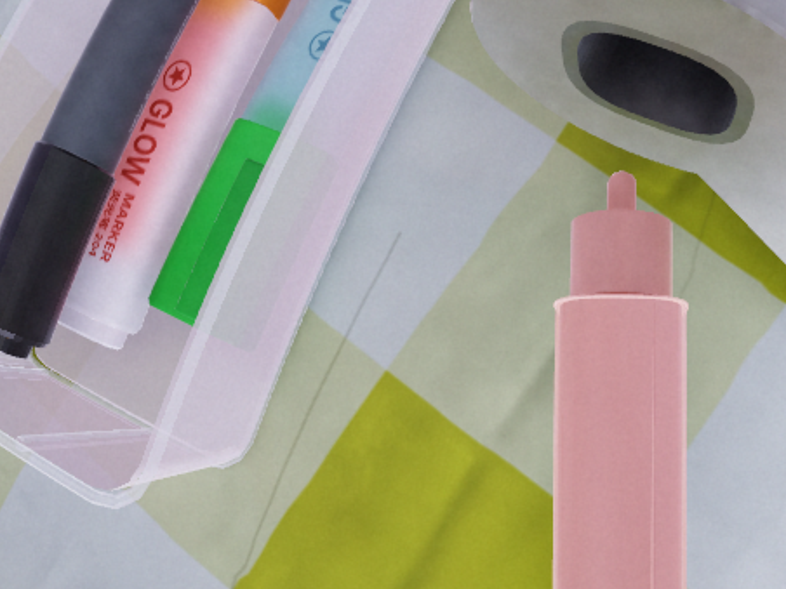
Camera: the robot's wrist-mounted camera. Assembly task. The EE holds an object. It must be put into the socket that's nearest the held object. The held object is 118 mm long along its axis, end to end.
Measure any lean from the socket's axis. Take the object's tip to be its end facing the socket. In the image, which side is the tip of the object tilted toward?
Left

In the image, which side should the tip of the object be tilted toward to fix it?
Right

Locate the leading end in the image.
(622, 171)

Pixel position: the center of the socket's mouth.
(655, 86)

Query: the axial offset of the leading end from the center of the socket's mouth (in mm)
11.2

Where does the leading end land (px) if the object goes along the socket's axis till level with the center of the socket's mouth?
(656, 90)
